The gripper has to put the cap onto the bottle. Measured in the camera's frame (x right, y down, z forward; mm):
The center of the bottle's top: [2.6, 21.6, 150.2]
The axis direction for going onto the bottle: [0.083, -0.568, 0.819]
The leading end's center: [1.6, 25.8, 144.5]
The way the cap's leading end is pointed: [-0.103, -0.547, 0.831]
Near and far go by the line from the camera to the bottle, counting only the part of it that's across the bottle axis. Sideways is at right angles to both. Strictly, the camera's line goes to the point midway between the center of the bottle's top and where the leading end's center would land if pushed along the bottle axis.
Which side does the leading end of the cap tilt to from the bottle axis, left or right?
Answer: Left
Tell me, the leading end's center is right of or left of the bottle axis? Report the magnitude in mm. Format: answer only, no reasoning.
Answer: 0 mm
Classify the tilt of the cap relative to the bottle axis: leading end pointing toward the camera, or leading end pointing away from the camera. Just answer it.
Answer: Away
